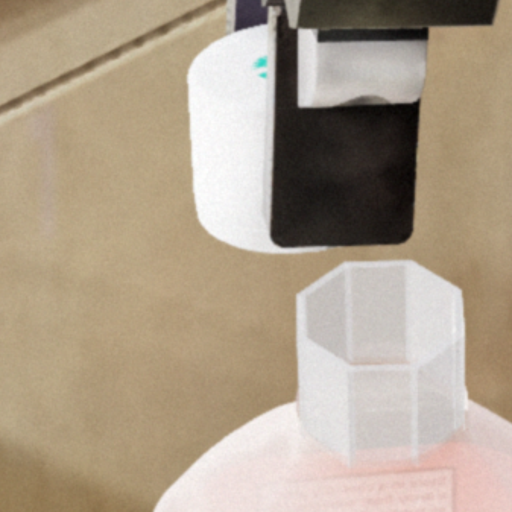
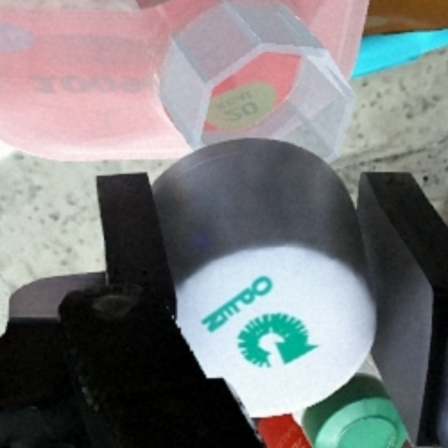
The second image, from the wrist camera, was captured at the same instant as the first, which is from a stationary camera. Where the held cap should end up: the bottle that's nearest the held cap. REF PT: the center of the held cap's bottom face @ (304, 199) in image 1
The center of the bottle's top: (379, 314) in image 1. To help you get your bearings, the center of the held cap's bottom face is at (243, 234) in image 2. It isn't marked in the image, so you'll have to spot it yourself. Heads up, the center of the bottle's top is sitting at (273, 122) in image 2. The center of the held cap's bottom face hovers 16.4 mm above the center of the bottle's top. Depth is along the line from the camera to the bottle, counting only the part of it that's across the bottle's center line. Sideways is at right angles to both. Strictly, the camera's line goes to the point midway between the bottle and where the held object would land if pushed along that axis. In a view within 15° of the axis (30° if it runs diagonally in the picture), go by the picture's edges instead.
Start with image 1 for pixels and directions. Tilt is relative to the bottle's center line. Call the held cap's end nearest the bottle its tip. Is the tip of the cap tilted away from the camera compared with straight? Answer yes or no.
no
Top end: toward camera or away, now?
away
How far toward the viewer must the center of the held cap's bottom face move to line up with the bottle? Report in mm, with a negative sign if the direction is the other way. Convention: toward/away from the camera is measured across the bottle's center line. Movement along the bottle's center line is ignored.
8
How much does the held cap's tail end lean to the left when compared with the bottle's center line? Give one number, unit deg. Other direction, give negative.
4.3
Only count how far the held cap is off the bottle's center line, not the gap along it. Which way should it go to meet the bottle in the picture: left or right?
Right
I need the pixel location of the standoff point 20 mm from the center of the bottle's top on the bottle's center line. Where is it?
(378, 212)
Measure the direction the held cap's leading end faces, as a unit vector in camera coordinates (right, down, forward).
[0.07, 0.86, 0.50]
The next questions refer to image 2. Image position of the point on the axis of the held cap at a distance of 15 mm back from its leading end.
(258, 296)
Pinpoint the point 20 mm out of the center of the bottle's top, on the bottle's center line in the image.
(321, 183)
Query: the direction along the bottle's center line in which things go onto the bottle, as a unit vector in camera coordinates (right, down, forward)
[-0.24, -0.48, 0.84]
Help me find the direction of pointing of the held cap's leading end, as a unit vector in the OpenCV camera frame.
[-0.05, -0.53, 0.85]
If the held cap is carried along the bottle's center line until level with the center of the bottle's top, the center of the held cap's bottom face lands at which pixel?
(209, 181)
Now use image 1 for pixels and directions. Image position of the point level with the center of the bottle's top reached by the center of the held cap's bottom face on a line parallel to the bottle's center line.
(307, 282)
